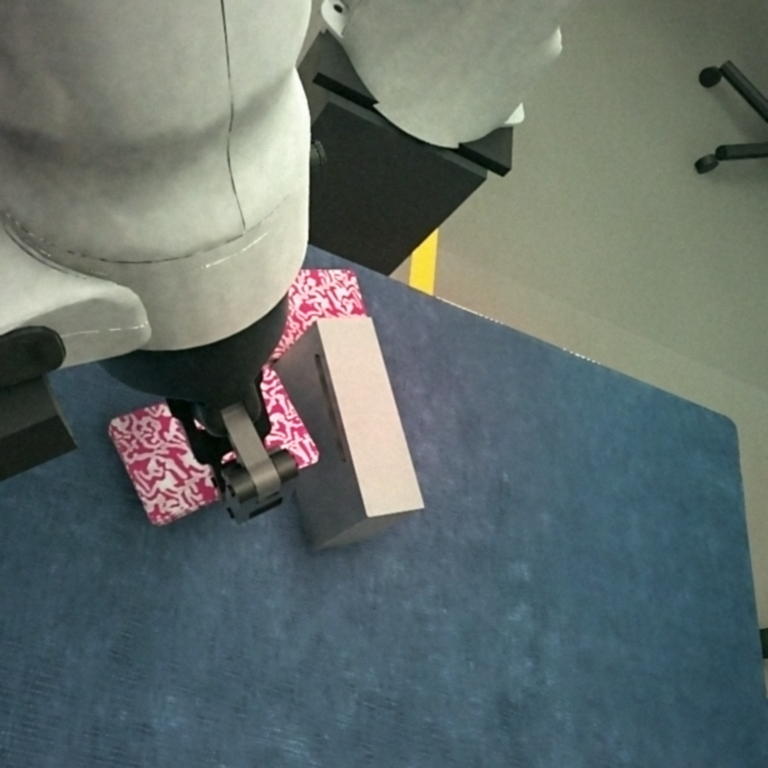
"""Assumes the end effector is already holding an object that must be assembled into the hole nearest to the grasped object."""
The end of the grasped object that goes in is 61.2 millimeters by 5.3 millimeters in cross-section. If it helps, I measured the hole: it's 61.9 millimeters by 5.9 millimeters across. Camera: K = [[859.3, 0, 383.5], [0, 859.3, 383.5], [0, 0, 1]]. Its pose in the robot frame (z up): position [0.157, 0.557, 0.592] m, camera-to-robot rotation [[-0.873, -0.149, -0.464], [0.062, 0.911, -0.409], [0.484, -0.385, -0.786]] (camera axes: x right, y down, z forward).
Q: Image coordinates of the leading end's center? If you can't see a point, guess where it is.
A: [295, 411]

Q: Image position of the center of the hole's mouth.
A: [329, 407]

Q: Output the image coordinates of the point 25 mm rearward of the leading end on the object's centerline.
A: [251, 428]

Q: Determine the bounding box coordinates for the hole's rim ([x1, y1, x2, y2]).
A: [314, 354, 345, 462]

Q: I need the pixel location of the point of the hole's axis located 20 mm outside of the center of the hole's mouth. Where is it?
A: [295, 410]

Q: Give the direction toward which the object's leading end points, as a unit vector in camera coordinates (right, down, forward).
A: [0.84, -0.33, 0.42]

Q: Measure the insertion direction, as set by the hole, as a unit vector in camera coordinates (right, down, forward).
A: [0.84, -0.06, 0.54]

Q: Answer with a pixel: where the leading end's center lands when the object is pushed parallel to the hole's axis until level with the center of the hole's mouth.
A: [322, 409]

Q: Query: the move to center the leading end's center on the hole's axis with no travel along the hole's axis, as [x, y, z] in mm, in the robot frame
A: [-0.4, 1.8, 7.5]

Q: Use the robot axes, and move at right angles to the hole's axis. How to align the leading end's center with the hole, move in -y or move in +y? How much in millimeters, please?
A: 2 mm +y

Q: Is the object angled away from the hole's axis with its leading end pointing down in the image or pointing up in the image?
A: up

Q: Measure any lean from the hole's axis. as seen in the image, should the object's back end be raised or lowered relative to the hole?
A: it should be raised.

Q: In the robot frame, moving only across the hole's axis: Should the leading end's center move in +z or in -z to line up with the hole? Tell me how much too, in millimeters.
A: 8 mm +z

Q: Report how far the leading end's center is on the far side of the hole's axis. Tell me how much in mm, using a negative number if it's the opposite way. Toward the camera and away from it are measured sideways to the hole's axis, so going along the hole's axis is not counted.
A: 8

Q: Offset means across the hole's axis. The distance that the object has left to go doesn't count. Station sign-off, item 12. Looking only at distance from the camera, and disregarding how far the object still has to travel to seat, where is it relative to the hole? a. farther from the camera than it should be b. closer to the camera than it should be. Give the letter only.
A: a

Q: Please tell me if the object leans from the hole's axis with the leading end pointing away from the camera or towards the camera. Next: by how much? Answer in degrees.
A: 7 deg towards

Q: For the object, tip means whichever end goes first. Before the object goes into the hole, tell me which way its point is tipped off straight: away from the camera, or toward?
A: Toward

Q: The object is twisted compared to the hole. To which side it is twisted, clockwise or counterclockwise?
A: Counterclockwise

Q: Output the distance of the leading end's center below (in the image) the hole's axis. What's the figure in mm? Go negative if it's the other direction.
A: 1

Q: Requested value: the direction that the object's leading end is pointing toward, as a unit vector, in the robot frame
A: [-0.89, -0.42, 0.20]
